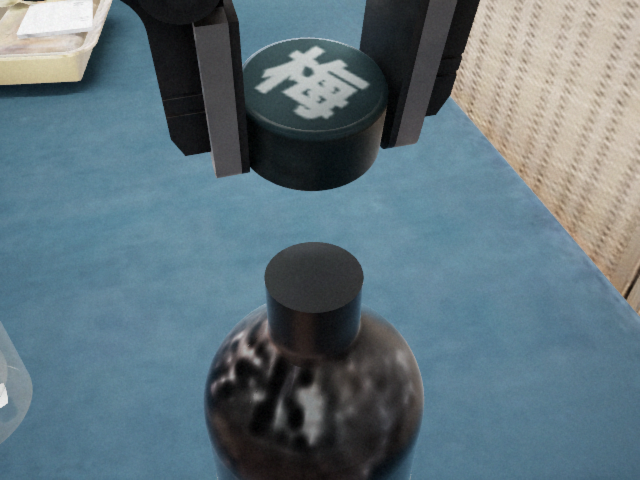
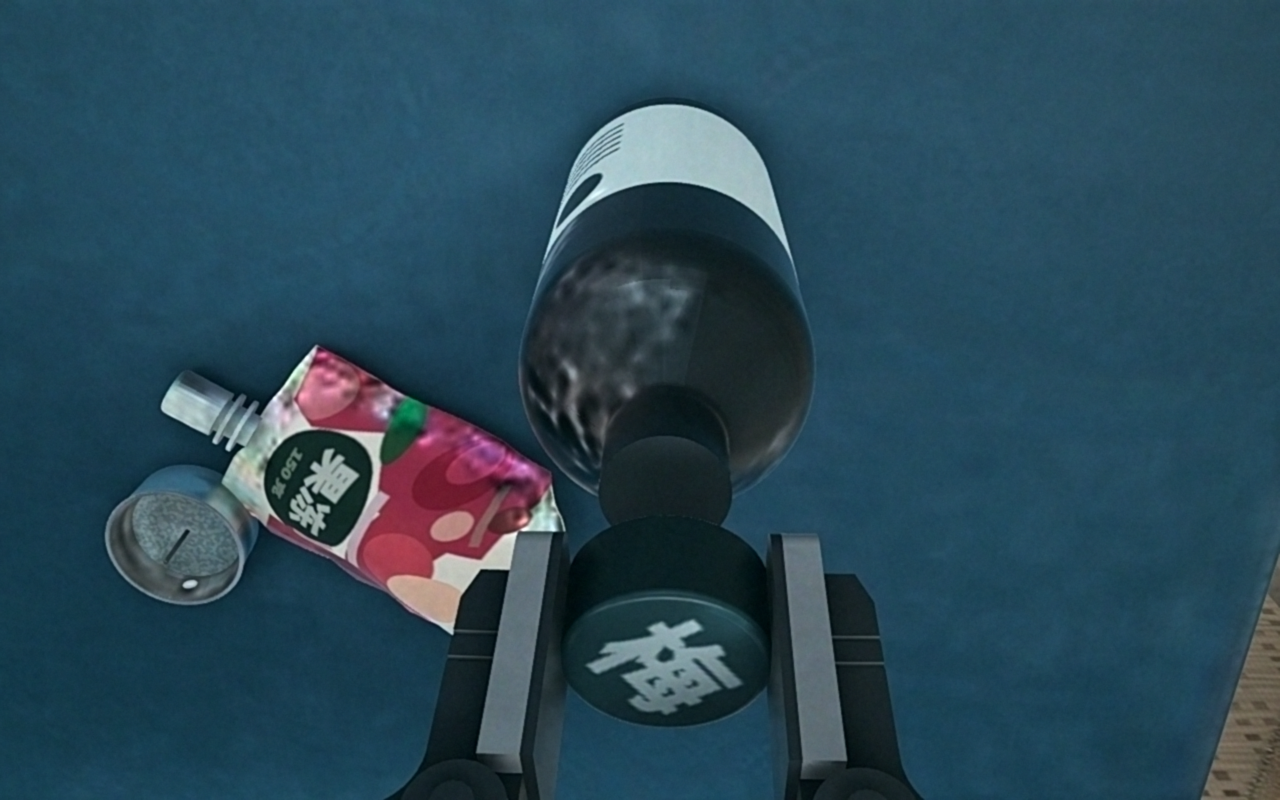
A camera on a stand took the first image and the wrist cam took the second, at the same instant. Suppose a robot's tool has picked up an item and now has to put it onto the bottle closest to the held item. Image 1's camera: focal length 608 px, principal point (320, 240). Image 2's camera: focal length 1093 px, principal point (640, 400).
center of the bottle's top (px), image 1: (314, 275)
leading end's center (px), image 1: (309, 138)
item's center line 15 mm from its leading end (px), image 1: (312, 81)
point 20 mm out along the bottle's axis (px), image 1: (313, 211)
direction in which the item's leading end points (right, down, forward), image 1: [-0.05, 0.59, 0.80]
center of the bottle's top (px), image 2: (665, 494)
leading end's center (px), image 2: (667, 585)
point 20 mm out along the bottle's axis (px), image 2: (664, 559)
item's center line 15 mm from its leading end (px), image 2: (666, 668)
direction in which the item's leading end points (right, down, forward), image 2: [0.04, -0.63, 0.78]
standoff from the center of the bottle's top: 3.50 cm
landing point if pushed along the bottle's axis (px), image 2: (669, 465)
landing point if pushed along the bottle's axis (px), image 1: (310, 258)

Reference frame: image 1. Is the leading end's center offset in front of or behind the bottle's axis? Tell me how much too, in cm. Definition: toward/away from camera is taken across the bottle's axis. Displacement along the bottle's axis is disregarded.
behind, 0.60 cm

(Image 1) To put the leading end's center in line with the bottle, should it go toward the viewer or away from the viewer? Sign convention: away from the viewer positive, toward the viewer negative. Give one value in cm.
-0.60

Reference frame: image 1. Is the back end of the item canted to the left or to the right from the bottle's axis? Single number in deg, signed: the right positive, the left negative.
+2

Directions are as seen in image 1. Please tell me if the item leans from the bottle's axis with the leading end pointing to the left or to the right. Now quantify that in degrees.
left, 2°

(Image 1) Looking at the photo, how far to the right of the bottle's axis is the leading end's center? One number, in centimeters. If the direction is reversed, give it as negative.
-0.09

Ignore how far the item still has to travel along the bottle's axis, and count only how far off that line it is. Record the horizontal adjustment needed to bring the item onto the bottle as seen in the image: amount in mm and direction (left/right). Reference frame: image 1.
0.9 mm right

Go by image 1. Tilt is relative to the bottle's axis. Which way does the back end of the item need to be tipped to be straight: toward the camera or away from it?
The back end needs to be tipped away from the camera.

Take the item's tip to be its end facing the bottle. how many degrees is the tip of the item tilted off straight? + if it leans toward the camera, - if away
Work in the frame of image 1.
-11°

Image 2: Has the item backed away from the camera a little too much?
No
